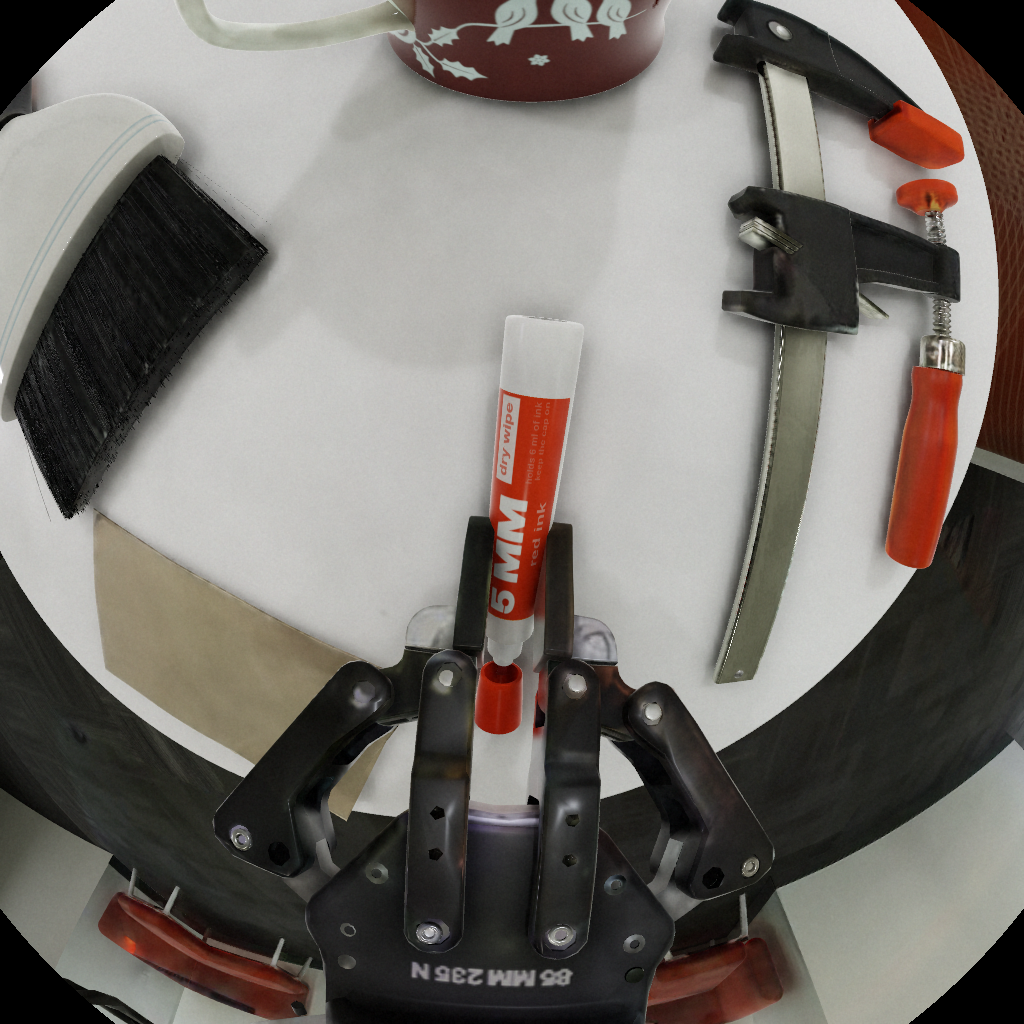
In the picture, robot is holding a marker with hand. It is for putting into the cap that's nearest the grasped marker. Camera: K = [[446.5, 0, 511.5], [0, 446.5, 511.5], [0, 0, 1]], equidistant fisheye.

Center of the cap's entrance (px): (501, 672)
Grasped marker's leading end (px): (501, 671)
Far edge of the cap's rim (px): (502, 661)
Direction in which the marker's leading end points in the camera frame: [-0.10, 0.88, 0.46]
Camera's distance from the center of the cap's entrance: 15.9 cm
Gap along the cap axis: 1.7 mm
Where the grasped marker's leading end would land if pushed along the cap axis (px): (501, 675)
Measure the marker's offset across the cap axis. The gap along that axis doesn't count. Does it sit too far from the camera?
No.
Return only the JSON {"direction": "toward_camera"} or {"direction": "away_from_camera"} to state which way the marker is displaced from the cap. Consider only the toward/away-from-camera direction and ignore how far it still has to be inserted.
{"direction": "toward_camera"}
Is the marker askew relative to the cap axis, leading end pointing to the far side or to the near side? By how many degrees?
7.6° to the far side
